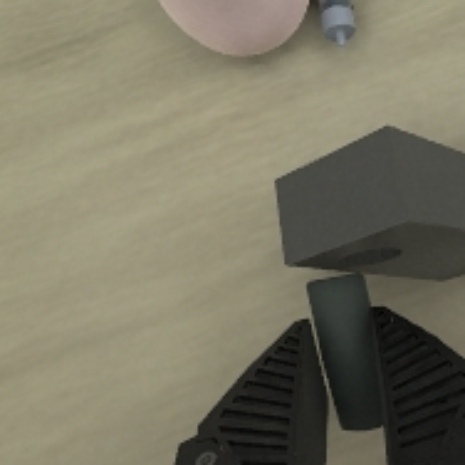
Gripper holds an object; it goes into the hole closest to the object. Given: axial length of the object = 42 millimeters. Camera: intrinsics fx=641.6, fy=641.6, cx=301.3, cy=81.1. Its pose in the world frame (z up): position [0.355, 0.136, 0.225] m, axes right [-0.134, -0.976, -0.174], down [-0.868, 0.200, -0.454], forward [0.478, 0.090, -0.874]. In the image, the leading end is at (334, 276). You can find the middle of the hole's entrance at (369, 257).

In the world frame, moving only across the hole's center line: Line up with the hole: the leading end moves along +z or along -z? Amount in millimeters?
Hard to tell from this view: probably between 0.0 mm and 14.0 mm +z. A closer look or another angle would help.

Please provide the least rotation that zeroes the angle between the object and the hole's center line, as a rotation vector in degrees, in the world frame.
[0, 11, 0]

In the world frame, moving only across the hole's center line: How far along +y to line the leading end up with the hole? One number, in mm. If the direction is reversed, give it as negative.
-11.9

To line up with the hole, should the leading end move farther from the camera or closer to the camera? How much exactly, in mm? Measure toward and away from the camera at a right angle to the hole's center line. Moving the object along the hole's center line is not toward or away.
Unclear from this view: probably between 13.0 mm closer and 2.0 mm farther. A closer look or another angle would help.

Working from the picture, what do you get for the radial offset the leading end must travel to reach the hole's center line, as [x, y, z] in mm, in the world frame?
[0.0, -11.9, 2.9]

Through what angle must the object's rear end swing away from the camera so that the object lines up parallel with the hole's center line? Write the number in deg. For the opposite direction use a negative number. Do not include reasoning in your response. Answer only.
-11

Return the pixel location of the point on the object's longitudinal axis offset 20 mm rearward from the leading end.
(346, 346)

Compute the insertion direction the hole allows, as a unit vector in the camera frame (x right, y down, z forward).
[-0.13, -0.87, 0.48]

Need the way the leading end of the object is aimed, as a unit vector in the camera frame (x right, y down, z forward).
[-0.17, -0.94, 0.30]

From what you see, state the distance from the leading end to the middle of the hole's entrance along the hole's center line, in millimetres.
3.2

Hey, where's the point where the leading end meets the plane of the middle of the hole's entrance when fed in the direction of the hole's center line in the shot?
(332, 266)
